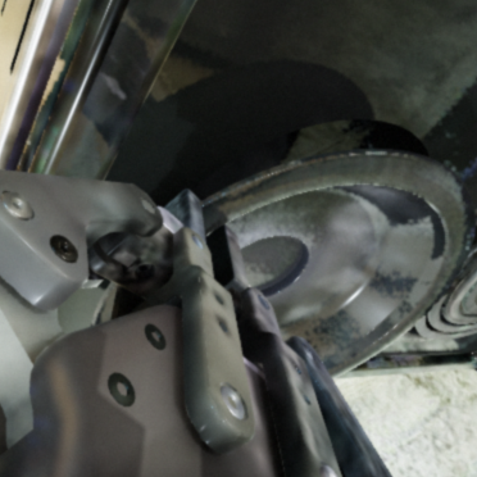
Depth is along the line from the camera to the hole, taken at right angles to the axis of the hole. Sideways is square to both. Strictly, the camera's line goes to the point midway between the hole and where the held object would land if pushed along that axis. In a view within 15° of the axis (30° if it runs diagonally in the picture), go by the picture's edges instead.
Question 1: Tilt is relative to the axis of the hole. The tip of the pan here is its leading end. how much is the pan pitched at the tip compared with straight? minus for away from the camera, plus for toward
-5°
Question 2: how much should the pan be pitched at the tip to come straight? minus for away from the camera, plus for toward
+5°
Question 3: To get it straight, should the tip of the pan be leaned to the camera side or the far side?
Lean it 5° to the camera side.
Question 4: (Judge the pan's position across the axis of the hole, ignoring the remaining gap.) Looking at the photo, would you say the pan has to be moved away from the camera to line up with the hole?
Yes
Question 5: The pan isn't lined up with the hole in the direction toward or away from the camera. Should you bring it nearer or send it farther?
Farther
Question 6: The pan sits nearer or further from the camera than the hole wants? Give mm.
Nearer, 12.2 mm.
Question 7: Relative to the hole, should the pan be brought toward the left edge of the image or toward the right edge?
It should be brought toward the right edge.
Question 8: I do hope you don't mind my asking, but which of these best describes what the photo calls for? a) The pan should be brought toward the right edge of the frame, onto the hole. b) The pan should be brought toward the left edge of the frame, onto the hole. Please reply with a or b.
a
